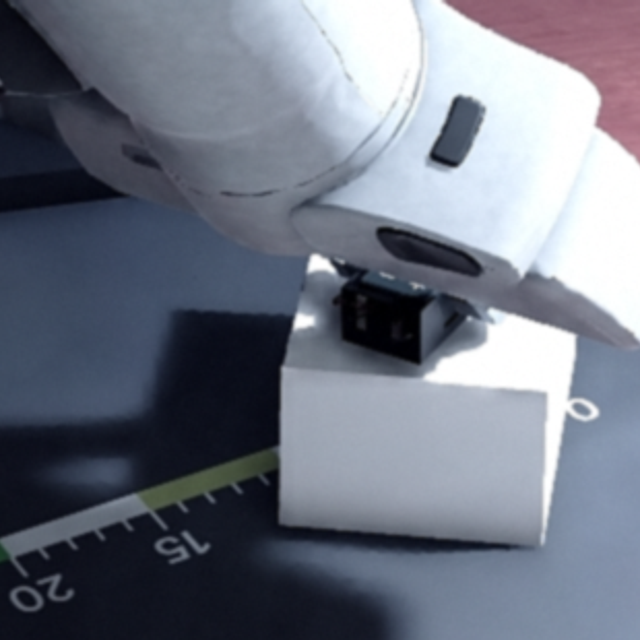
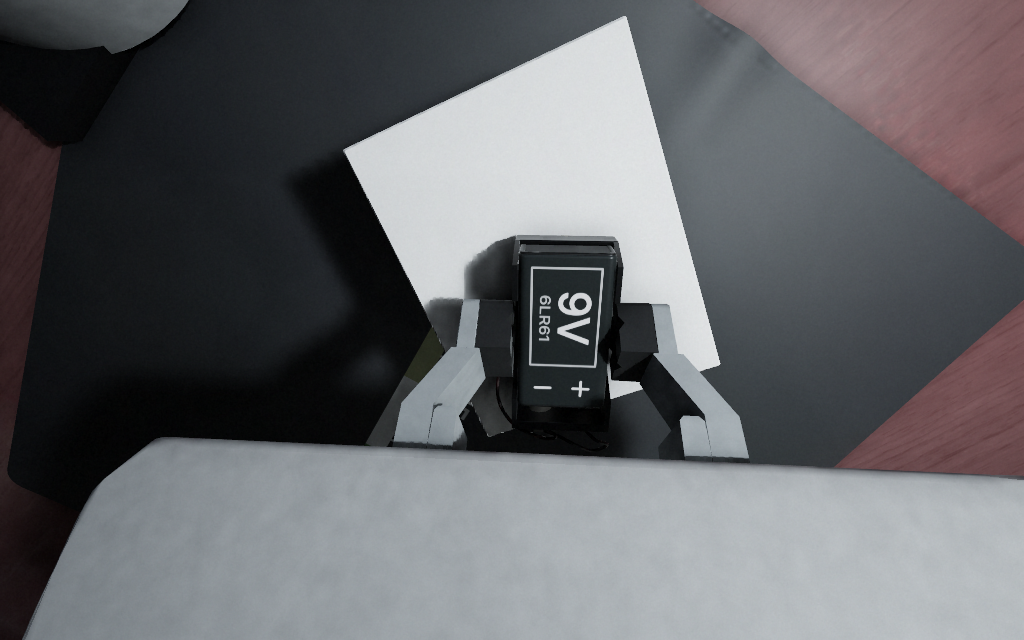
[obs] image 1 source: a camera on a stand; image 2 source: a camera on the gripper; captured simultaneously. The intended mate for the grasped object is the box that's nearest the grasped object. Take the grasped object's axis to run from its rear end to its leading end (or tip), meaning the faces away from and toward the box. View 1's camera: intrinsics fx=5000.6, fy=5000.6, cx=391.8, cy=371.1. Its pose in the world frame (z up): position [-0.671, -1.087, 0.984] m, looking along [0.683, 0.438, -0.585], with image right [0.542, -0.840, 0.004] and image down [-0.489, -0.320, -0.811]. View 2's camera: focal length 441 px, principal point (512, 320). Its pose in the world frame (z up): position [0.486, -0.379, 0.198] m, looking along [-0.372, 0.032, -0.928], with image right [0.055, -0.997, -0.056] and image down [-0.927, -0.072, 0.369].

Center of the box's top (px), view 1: (434, 282)
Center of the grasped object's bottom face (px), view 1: (423, 310)
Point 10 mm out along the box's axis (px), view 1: (435, 257)
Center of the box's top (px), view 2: (544, 265)
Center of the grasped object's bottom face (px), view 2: (561, 321)
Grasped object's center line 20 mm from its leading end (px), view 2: (563, 347)
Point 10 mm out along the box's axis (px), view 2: (544, 274)
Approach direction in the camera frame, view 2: [0.06, -0.37, 0.93]
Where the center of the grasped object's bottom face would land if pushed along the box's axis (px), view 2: (560, 319)
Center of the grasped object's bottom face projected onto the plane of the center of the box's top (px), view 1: (423, 315)

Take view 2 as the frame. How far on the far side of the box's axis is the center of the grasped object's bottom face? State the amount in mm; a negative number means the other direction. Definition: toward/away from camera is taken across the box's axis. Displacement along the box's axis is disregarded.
+18.4

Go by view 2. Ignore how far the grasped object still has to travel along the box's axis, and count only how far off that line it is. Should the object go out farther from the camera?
No

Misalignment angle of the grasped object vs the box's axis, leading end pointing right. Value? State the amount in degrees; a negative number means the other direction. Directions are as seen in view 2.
+1

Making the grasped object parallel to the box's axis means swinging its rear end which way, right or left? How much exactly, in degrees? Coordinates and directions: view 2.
Right, 1°

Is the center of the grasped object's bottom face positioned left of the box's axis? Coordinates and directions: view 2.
No

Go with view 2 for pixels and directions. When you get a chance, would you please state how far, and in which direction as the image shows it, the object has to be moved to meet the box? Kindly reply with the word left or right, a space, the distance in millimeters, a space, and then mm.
left 3.5 mm

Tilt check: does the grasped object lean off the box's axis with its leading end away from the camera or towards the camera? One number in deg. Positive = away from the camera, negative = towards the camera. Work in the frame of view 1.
-1
